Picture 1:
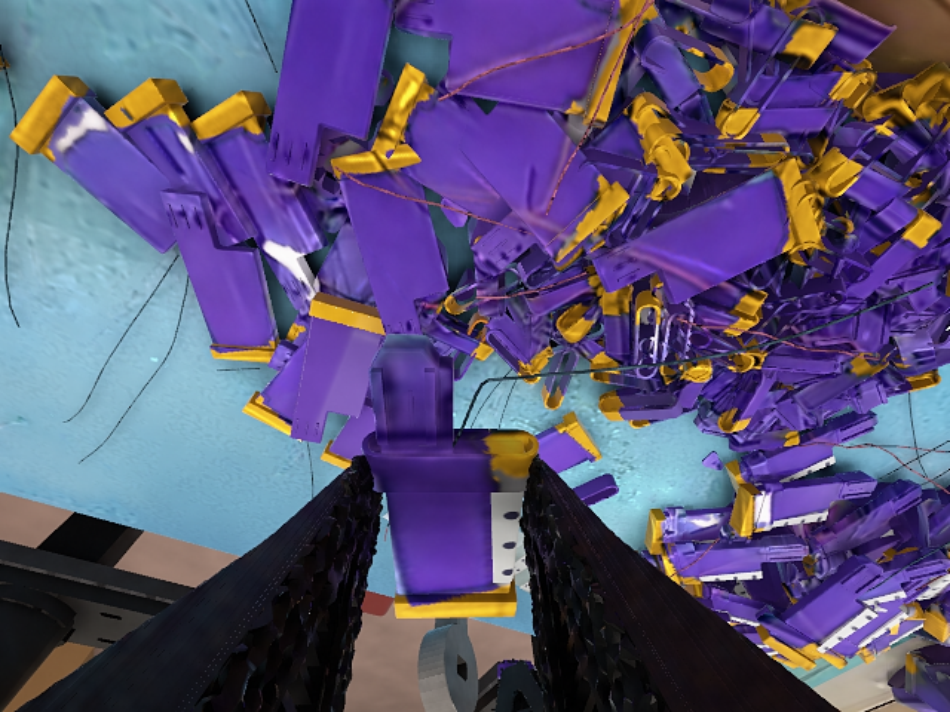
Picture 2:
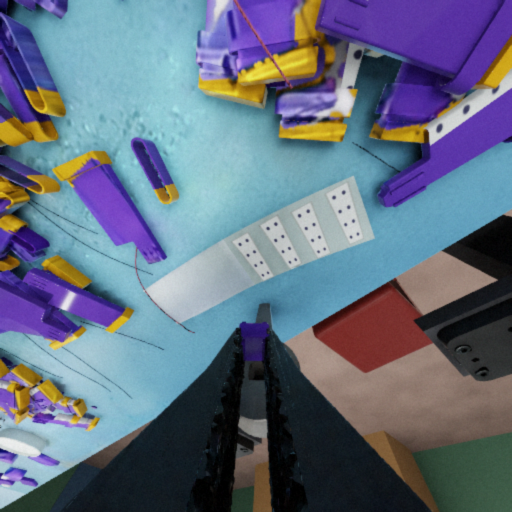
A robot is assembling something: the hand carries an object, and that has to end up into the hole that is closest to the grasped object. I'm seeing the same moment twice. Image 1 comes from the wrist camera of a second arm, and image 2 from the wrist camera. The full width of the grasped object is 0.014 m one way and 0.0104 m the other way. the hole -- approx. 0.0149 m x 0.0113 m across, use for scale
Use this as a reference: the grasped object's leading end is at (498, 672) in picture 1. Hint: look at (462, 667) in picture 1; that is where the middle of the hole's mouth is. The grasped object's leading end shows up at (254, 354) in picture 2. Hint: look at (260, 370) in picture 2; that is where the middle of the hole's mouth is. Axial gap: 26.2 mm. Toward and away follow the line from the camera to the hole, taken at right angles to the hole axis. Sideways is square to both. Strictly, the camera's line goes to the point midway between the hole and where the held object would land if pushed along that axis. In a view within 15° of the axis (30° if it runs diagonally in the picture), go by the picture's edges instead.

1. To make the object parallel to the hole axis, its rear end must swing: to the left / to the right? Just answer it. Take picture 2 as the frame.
left
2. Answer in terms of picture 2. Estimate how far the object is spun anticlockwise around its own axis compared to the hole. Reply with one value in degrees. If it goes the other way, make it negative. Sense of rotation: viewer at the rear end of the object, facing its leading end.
3
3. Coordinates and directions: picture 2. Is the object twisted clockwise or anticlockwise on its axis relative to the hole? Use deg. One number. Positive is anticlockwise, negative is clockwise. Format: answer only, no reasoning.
3
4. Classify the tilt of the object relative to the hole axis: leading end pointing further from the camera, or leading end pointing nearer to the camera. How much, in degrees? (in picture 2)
further, 12 degrees
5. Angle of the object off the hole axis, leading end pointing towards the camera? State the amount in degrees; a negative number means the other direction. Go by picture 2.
-12
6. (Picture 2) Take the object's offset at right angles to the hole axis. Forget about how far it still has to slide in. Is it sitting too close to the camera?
Yes
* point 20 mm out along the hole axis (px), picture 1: (488, 661)
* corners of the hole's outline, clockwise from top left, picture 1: (457, 653), (467, 663), (467, 682), (456, 673)
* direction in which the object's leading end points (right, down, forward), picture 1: [-0.95, 0.16, 0.26]
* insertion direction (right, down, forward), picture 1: [-0.90, 0.39, 0.21]
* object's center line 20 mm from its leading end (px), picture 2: (254, 334)
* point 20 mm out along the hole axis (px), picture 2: (254, 350)
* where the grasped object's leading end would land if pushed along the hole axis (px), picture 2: (261, 382)
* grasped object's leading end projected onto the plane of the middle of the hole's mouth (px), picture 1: (462, 681)
